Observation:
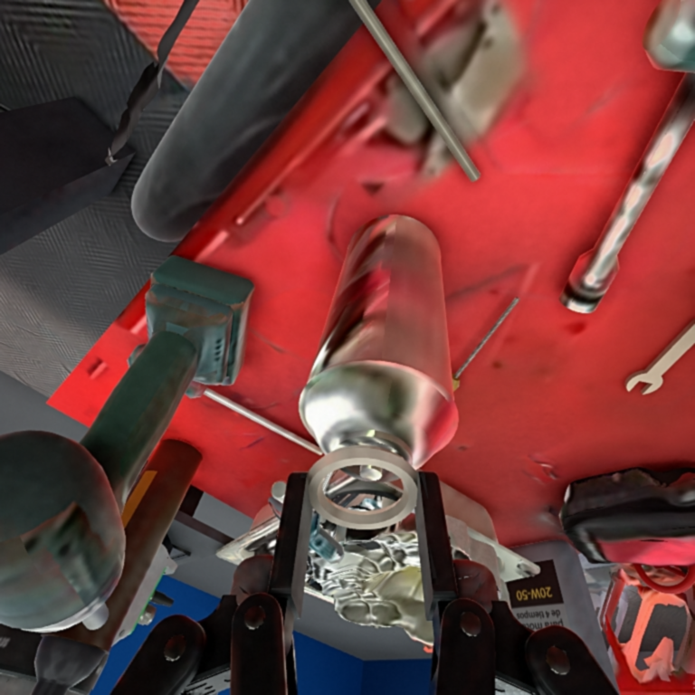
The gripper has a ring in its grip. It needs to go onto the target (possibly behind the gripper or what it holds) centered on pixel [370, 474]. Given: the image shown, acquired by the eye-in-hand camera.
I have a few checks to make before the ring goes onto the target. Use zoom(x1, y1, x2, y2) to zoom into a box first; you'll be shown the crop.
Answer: zoom(290, 390, 450, 550)
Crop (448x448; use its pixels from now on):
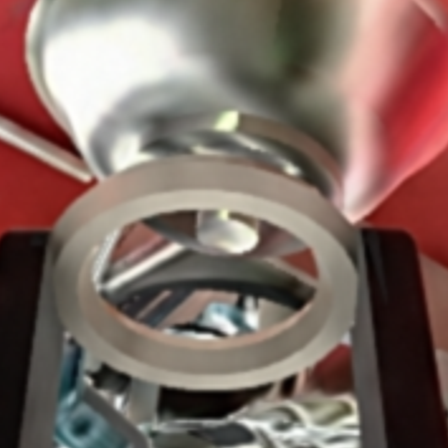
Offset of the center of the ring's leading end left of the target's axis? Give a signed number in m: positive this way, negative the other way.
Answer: 0.0024
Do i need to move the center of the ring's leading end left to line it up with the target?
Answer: no
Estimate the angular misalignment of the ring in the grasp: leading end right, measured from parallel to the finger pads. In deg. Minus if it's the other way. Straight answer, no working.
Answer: 0.1
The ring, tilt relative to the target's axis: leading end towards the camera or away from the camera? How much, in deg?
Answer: 9.3° away
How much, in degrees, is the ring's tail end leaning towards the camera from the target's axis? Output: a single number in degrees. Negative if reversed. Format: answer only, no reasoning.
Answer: 9.3
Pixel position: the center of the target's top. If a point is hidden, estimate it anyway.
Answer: [226, 236]
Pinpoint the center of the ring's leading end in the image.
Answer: [205, 260]
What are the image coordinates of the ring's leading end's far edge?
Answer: [197, 356]
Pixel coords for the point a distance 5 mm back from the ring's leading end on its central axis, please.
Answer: [204, 293]
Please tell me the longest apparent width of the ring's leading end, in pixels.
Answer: 311
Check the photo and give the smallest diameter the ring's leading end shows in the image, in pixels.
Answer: 207
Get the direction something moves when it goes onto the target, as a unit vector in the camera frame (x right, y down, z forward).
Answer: [0.14, -0.65, 0.75]
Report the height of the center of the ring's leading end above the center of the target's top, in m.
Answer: 0.0036
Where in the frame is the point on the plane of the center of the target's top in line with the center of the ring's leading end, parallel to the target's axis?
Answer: [208, 235]
